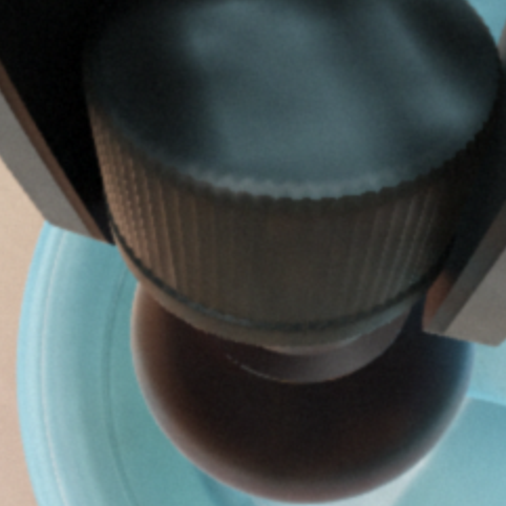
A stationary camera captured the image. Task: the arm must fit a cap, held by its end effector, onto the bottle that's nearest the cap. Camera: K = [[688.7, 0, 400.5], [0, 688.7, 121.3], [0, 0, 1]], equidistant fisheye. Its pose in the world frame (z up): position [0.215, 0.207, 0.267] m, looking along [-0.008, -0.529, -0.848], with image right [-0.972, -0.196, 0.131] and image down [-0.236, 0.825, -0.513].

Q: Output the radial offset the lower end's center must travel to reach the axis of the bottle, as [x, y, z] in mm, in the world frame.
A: [-0.2, -5.3, 0.0]

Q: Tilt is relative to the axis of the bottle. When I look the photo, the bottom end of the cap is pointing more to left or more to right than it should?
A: left

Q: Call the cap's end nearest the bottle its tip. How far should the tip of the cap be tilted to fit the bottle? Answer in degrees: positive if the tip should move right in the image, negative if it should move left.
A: +3.5°

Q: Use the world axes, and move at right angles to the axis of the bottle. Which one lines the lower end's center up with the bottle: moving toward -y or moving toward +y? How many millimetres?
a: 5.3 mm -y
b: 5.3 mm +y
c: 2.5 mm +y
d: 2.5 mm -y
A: a

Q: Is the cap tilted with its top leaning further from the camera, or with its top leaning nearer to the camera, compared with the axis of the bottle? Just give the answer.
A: Further

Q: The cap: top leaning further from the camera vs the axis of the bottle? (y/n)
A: Yes

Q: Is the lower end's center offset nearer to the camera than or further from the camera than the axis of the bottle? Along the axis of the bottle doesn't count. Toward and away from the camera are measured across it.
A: Nearer

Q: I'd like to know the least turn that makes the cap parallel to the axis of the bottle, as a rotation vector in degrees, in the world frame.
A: [-14, 0, 0]

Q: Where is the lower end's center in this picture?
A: (284, 187)

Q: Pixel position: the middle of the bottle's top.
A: (301, 267)

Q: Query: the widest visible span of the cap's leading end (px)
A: 349

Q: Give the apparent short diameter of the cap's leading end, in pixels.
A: 277

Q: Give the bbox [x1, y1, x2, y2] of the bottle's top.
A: [186, 164, 417, 380]

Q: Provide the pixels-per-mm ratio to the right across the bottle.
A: 7.3

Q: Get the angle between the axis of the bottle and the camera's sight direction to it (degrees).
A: 18.8

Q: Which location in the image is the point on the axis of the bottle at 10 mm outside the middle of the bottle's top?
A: (301, 241)

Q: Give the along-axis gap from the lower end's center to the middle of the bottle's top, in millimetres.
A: 36.1

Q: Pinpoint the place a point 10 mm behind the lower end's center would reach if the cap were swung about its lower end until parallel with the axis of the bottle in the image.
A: (282, 130)

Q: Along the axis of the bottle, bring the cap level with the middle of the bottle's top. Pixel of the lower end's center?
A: (290, 302)
